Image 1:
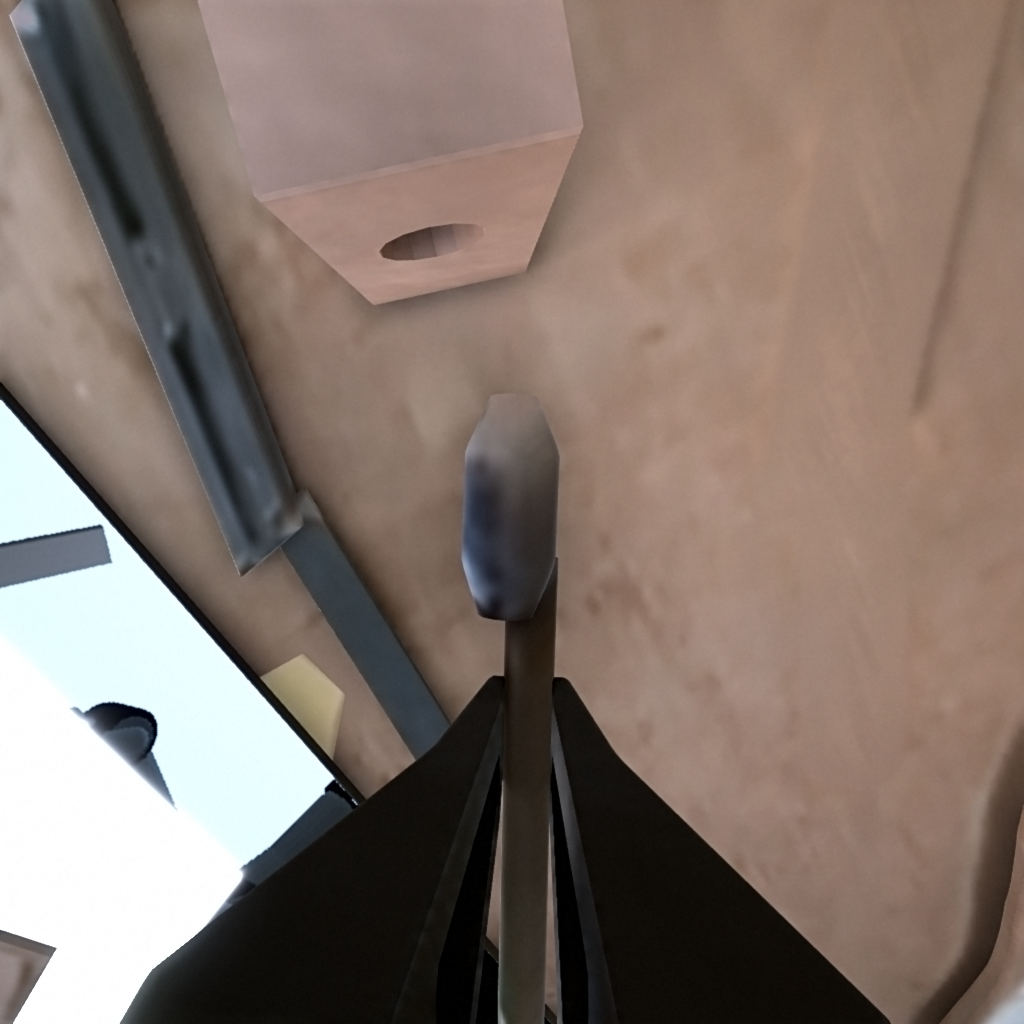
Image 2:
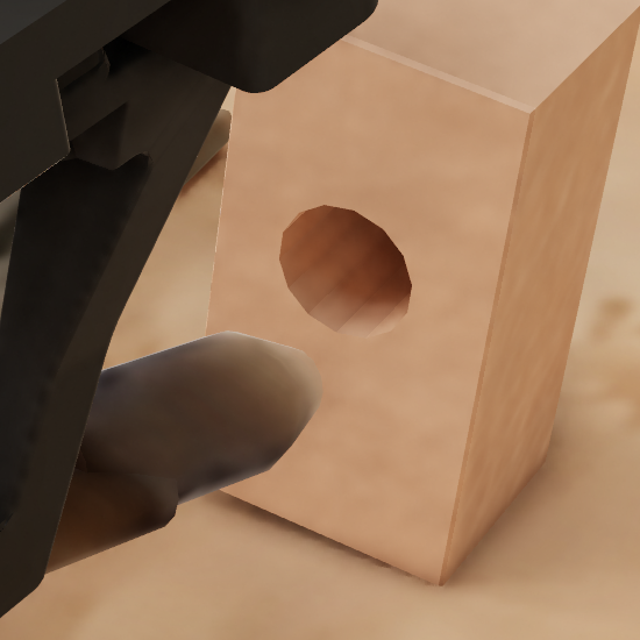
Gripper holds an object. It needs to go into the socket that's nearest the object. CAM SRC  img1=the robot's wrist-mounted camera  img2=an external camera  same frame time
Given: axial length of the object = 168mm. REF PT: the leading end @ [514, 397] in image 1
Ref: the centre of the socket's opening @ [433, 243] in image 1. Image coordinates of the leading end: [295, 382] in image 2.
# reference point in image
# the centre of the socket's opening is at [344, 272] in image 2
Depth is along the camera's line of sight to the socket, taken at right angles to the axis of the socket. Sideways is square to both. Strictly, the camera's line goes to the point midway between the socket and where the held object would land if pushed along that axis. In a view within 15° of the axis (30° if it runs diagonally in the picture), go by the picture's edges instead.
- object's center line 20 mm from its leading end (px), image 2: [185, 423]
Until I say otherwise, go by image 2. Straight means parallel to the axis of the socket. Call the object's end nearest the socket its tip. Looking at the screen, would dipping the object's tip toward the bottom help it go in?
No
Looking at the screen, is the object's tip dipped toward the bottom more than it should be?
Yes
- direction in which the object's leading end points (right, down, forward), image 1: [0.03, -1.00, -0.04]
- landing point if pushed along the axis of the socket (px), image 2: [405, 271]
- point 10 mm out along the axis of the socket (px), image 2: [309, 307]
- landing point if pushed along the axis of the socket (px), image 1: [478, 227]
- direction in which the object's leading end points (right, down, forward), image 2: [0.59, -0.26, 0.76]
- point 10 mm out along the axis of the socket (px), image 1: [446, 299]
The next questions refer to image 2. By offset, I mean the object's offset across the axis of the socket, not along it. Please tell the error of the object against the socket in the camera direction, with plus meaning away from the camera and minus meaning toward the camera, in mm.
-7.4 mm
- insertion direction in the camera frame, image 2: [0.42, -0.49, 0.76]
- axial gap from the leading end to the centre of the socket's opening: 30.1 mm
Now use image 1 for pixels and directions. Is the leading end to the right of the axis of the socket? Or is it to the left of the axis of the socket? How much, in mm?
8.5 mm right
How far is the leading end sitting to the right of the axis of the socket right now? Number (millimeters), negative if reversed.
8.5
